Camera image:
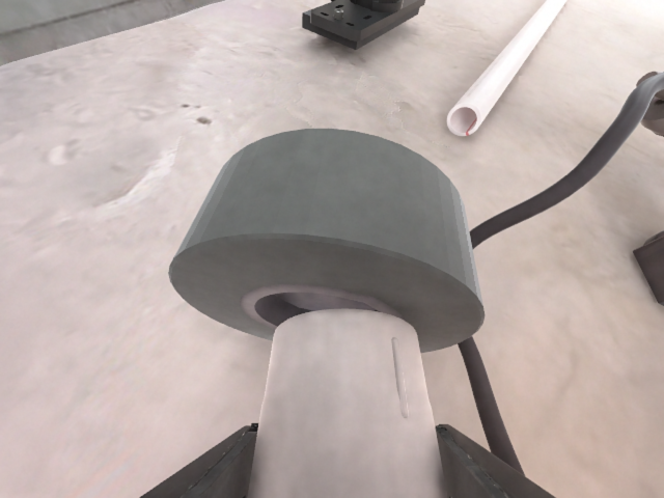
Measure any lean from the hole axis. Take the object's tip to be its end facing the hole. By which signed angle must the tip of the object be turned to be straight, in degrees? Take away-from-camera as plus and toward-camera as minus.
-5°
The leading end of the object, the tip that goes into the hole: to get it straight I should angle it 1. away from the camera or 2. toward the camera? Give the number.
2
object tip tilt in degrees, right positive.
-6
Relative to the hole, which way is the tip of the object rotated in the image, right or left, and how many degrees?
Left, 6 degrees
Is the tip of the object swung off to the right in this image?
No.
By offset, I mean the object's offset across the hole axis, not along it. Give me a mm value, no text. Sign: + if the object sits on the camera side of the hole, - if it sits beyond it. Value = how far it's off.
3.5
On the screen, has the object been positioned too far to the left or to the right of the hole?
It has been positioned too far to the right.
